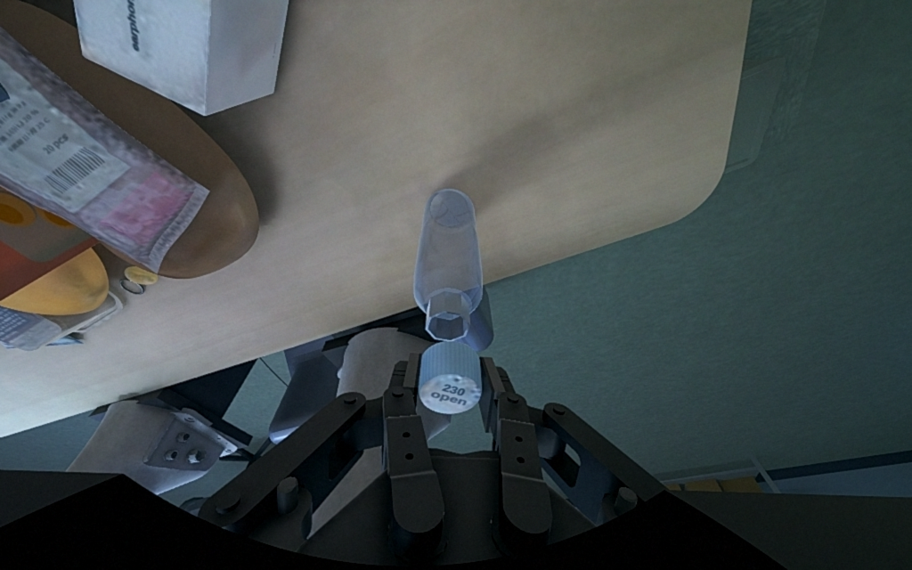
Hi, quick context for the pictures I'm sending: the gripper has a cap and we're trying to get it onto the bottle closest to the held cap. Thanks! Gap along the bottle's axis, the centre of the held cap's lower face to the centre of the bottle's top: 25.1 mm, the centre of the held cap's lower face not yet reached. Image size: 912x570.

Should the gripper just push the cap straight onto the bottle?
Not yet. Tilt the cap's tail end 7.0° away from the viewer, pivoting on its leading end. Shift the cap 1.6 mm to the left and 2.3 mm toward the viewer. Then guide it straight on.
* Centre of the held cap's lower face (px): (450, 362)
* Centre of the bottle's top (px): (447, 327)
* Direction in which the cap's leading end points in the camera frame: [-0.02, -0.54, 0.84]
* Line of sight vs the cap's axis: 46.6°
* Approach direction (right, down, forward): [-0.01, -0.64, 0.77]
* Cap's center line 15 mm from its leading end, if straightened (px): (449, 385)
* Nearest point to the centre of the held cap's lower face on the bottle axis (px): (447, 359)
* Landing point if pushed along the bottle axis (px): (450, 329)
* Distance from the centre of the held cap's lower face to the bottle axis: 2.8 mm
